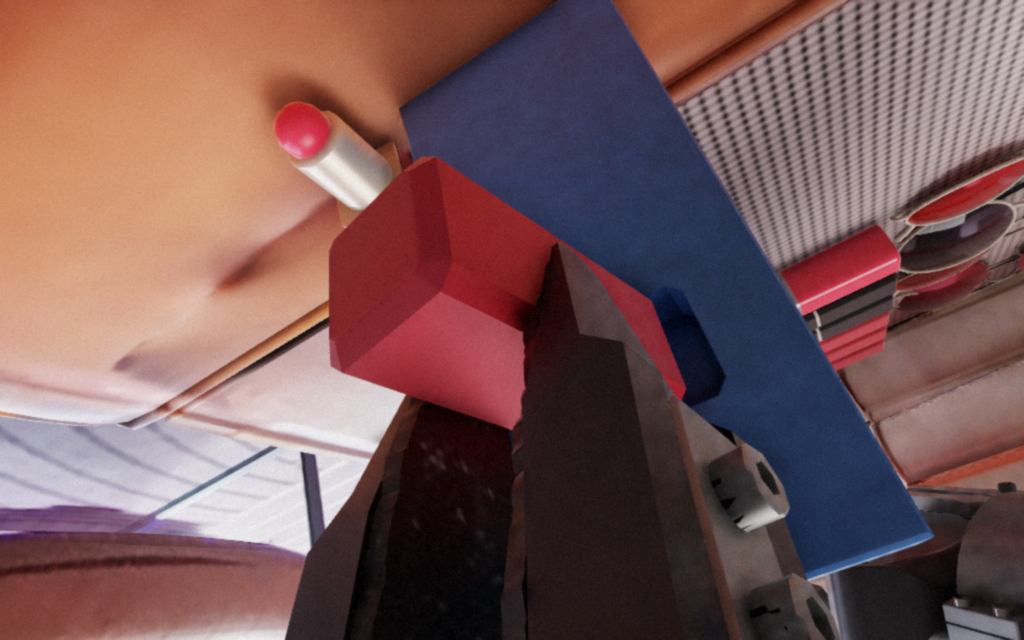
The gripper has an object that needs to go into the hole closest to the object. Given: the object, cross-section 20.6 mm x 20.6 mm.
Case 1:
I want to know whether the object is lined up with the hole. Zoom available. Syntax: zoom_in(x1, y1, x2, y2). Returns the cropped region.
zoom_in(300, 80, 860, 640)
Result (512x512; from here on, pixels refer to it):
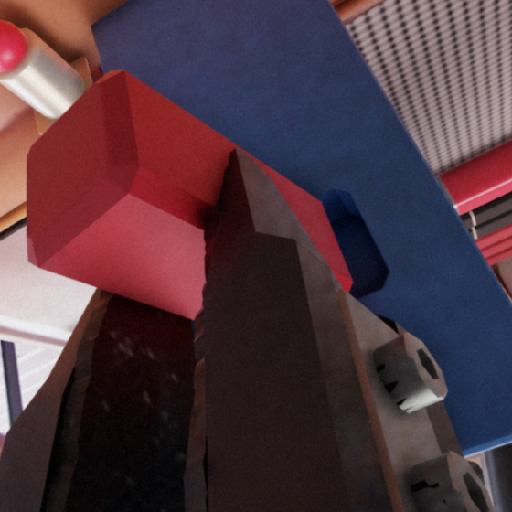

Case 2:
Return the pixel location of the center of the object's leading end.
(286, 269)

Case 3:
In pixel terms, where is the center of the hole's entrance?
(315, 255)

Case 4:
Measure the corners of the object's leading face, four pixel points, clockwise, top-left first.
(229, 250), (317, 192), (358, 293), (255, 349)

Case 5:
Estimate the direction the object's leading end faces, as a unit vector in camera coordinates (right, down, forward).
[0.68, 0.34, 0.64]

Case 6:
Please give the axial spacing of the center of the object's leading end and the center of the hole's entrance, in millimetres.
8.4

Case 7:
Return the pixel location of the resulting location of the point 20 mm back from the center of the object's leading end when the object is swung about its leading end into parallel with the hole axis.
(242, 233)

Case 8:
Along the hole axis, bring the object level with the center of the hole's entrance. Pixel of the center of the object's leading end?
(301, 281)

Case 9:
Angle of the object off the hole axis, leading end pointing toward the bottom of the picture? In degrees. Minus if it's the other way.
+4

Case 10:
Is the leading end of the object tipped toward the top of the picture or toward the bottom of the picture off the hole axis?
down

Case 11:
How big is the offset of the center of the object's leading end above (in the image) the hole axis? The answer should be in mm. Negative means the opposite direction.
-4.6

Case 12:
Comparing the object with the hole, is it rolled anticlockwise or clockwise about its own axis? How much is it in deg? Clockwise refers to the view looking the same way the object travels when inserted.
1 degree clockwise

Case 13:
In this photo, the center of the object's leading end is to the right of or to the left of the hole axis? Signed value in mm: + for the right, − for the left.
-3.0

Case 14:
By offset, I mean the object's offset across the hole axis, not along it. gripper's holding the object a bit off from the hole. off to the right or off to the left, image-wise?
to the left

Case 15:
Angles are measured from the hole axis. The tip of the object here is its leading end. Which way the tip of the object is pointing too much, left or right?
It points too much to the right.

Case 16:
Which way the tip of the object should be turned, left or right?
It should be turned to the left.

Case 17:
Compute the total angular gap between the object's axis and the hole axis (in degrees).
17
